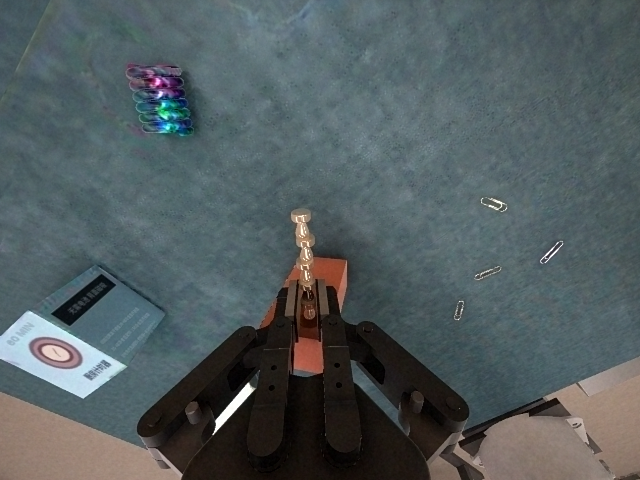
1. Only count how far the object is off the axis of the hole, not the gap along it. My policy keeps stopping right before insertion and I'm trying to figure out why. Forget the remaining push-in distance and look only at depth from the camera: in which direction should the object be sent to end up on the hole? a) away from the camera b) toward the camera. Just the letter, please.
b
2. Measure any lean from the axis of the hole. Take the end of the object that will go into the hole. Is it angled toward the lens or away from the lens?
Away from the lens
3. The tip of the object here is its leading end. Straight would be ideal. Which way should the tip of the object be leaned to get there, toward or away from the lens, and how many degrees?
Toward the lens, 2°
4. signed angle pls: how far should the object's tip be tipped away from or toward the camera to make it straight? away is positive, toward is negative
-2°
